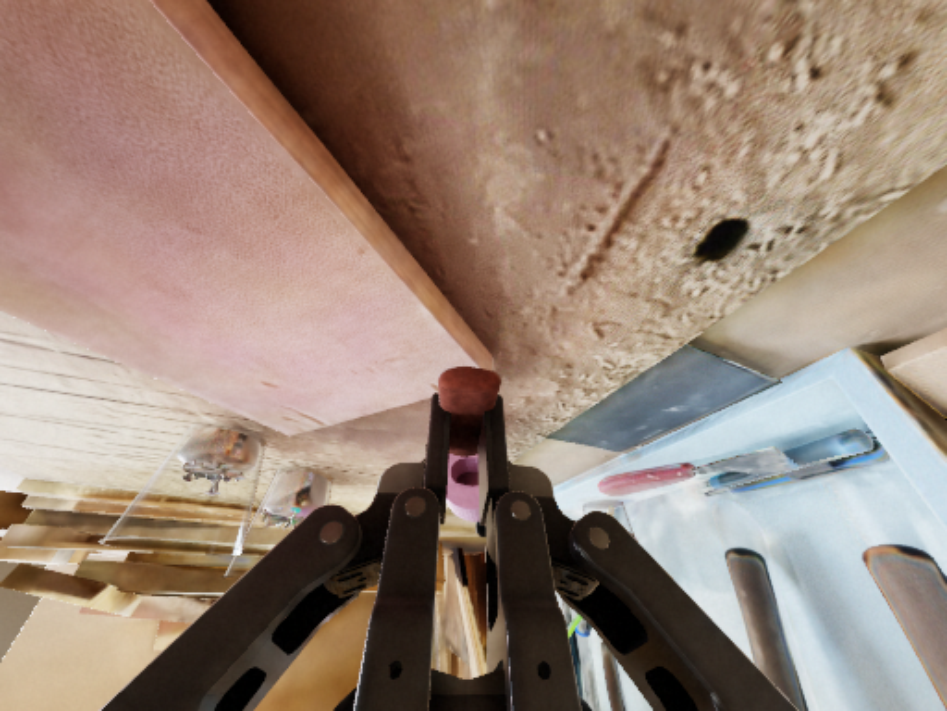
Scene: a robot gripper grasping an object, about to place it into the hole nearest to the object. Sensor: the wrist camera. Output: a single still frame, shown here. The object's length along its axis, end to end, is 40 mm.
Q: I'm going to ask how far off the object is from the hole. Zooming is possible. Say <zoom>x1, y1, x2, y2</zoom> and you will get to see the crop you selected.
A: <zoom>390, 310, 600, 520</zoom>
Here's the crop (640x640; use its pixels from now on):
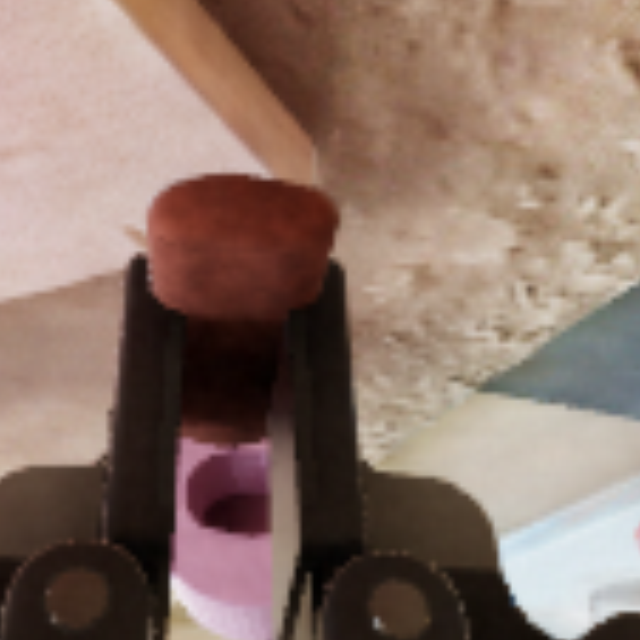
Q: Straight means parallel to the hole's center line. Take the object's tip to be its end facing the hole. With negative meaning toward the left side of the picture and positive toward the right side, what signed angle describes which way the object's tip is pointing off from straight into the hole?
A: -10°
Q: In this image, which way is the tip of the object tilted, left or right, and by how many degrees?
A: Left, 10 degrees
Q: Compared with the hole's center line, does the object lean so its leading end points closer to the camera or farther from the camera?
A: closer
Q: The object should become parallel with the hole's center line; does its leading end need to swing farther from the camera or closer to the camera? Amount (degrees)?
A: 6 deg farther
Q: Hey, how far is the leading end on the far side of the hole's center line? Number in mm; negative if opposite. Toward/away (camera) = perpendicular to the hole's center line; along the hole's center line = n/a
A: -8.1
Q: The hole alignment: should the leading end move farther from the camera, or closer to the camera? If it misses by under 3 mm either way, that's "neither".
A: farther
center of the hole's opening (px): (250, 492)
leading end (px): (222, 409)
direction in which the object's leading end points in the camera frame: [-0.08, 0.70, 0.71]
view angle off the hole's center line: 18 deg
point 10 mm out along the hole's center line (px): (246, 473)
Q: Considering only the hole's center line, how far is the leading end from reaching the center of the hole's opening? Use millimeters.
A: Unclear at this size: probably 51 to 72 mm. A closer look would settle it.
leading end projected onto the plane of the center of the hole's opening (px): (251, 539)
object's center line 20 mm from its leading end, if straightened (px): (206, 341)
